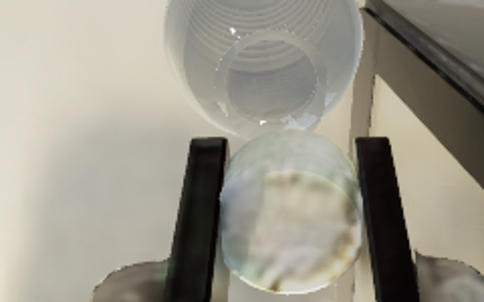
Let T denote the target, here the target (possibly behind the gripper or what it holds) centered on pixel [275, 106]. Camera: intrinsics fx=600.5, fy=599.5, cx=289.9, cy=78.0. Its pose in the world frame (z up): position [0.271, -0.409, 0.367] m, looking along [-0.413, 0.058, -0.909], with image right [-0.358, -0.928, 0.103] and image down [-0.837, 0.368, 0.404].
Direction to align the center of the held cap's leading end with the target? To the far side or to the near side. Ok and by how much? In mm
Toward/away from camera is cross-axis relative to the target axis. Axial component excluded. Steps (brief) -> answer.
Leading end at (289, 193), target at (275, 106)
Gap along the axis ≈ 33.9 mm
Pushed straight on, it lands at (275, 113)
Its miss has a component of 7.2 px to the far side
Scale that way ≈ 3.63 px/mm
Offset = 7.2 / 3.63 = 2.0 mm
So: near side, 2.0 mm

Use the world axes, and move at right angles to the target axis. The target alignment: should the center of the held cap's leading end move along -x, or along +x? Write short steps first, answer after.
Move right ≈ 0.3 mm, along [-0.22, -0.98, 0.00]
Move to the far side ≈ -2.0 mm, along [-0.98, 0.22, 0.00]
x: 0.3 × -0.22 + -2.0 × -0.98 = 1.9 mm
So: +x

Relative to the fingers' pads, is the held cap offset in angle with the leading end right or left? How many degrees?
0 degrees

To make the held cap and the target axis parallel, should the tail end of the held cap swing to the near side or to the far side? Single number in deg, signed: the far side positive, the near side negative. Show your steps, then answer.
If it were straight, the held cap would be seen about 35° from end-on
It's seen about 29° from end-on
Its tail end leans 35 - 29 = 6° to the near side, so its leading end points to the far side
So: 6

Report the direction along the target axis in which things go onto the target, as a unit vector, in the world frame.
[0.00, 0.00, -1.00]

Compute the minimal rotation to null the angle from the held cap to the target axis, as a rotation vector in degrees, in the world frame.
[3, -8, 0]

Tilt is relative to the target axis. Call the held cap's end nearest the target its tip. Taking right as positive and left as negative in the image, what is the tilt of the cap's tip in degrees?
4°

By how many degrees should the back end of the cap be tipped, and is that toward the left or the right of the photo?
4°, toward the right.
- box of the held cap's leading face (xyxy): [220, 129, 359, 253]
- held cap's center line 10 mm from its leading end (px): (290, 220)
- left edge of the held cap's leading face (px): (221, 203)
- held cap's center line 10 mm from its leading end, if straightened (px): (295, 225)
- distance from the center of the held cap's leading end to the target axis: 2.0 mm
